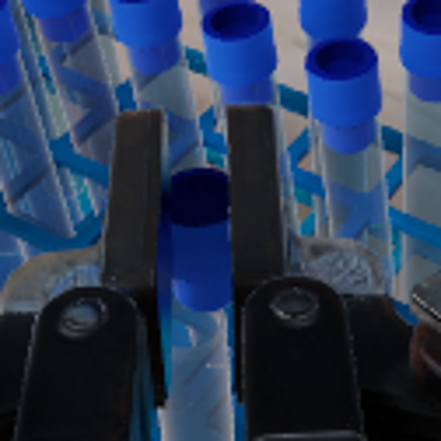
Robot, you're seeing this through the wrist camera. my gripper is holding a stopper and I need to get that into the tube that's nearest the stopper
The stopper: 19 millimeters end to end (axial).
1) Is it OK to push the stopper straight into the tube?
Not yet. Tilt the stopper's top 3.6° toward the viewer, pivoting on its lower end. Move the stopper 3.4 mm to the left and 1.6 mm toward the viewer. Then push it straight in.

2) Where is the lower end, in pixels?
[207, 291]

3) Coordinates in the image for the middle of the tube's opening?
[187, 322]

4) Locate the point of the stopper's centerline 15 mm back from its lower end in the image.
[201, 216]

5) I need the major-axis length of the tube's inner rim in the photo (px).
66 px

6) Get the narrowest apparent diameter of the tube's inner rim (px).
50 px

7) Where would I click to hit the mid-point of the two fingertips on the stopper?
[198, 158]

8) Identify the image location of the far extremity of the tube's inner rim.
[185, 297]

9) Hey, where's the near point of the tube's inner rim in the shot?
[189, 348]

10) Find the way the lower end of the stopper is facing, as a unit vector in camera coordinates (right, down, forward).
[0.02, 0.84, 0.55]

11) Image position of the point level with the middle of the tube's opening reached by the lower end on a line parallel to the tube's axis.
[208, 312]
